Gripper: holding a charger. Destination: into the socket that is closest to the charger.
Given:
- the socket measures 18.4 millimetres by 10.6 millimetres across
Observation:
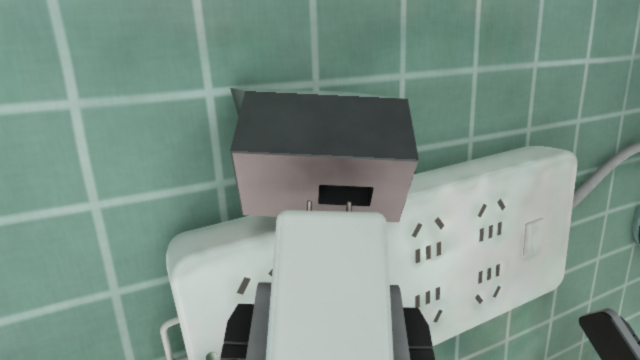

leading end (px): [329, 204]
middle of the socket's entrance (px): [345, 195]
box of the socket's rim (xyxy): [318, 184, 373, 206]
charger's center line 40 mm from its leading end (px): [327, 336]
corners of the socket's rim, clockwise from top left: [319, 184], [373, 187], [369, 206], [318, 204]
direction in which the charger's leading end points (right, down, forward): [0.02, -0.90, 0.44]
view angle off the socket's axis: 51 degrees
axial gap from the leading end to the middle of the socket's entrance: 8 mm
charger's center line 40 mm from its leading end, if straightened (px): [326, 326]
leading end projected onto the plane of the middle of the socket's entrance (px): [329, 186]
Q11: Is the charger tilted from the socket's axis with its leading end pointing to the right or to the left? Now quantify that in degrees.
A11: 0 degrees
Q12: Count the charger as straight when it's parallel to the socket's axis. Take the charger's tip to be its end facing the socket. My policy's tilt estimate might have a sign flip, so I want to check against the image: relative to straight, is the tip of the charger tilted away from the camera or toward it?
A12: The tip is tilted toward the camera.
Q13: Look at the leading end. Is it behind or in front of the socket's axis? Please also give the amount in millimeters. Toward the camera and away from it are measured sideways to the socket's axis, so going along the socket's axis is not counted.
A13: in front, 5 mm
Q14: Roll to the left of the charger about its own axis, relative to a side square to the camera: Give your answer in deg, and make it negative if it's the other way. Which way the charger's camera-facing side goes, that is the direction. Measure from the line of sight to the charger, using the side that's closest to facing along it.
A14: -1
